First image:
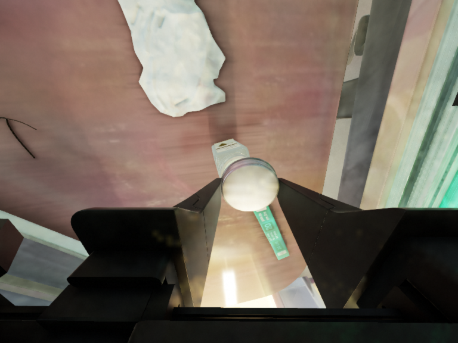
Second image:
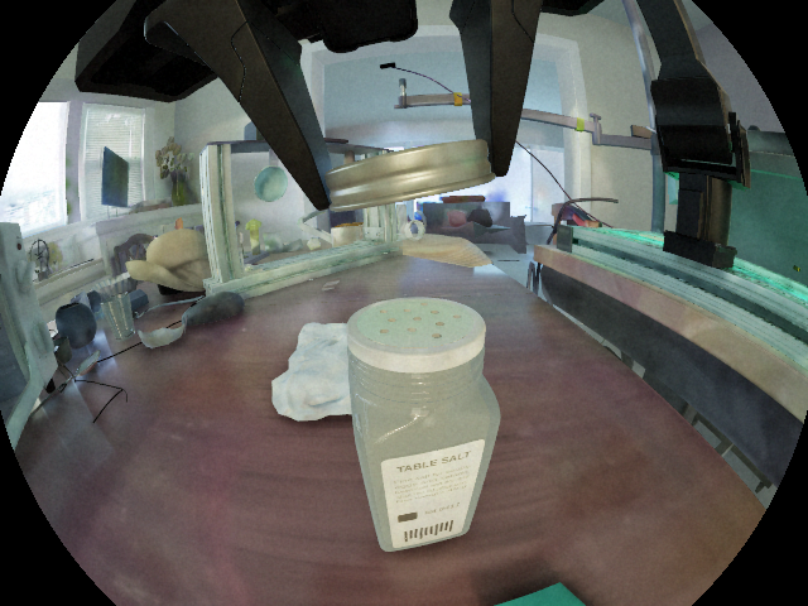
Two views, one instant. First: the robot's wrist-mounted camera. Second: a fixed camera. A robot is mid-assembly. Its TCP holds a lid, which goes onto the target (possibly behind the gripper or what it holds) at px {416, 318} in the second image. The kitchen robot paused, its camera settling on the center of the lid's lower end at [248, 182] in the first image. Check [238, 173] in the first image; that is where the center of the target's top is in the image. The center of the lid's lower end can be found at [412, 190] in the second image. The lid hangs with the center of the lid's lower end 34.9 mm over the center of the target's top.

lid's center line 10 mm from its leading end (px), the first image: [249, 190]
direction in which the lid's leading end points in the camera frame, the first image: [0.02, -0.46, 0.89]
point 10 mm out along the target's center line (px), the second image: [415, 284]
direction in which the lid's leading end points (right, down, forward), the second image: [0.21, 0.86, 0.46]
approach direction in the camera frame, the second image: [0.03, 0.94, 0.35]
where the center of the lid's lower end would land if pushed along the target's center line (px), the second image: [415, 311]
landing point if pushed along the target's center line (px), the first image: [238, 169]
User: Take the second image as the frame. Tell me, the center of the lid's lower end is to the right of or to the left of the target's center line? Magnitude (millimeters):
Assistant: 0 mm
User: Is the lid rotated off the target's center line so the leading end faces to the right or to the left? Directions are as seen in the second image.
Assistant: right
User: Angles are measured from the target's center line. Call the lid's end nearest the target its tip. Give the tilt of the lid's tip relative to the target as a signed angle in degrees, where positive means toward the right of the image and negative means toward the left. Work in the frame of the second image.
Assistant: +10°
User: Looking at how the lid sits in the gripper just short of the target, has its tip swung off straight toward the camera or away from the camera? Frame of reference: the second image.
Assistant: Its tip has swung 8° away from the camera.
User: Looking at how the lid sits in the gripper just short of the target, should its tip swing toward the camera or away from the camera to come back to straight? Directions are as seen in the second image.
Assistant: Its tip should swing 8° toward the camera.
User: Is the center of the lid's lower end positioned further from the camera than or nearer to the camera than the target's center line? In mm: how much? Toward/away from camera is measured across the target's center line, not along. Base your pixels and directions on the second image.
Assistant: 5 mm further
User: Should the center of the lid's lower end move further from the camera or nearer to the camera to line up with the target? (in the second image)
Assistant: nearer
